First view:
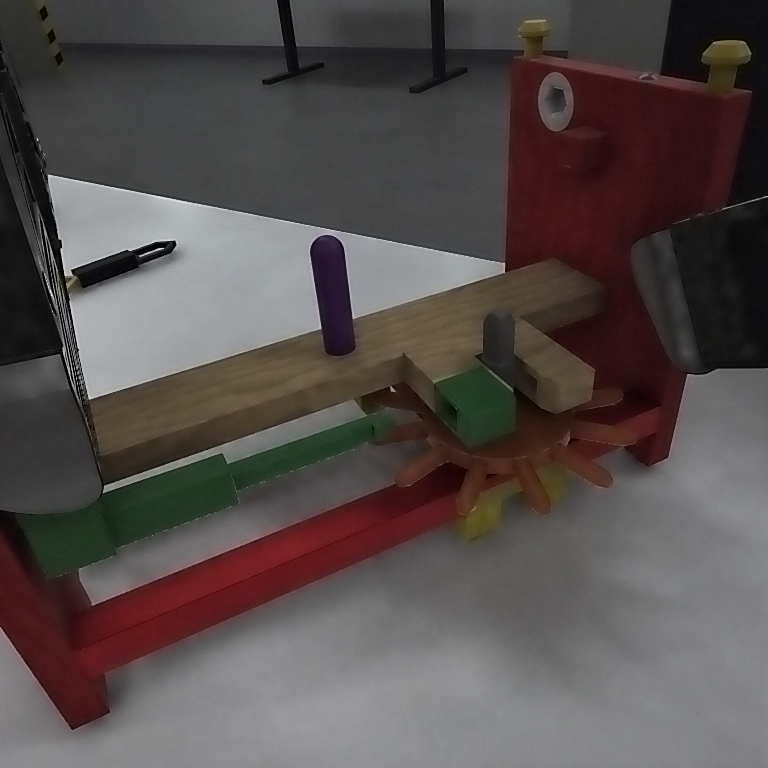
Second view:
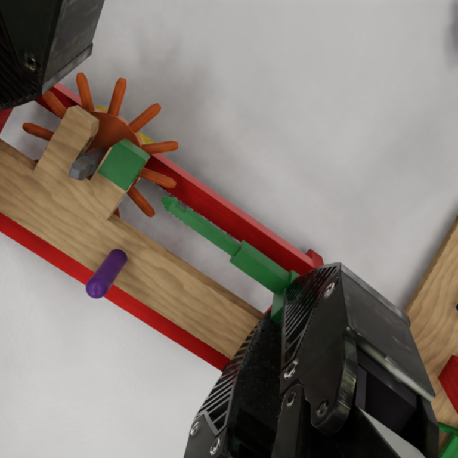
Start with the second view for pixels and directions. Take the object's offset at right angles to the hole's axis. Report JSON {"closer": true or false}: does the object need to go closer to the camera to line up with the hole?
{"closer": false}
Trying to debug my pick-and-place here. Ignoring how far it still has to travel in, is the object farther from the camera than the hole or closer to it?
Closer
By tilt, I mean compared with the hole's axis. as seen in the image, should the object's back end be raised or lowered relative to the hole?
it should be raised.
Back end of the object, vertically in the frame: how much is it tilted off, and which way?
1.6°, down
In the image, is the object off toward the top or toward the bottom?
Bottom
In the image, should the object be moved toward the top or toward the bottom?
Top
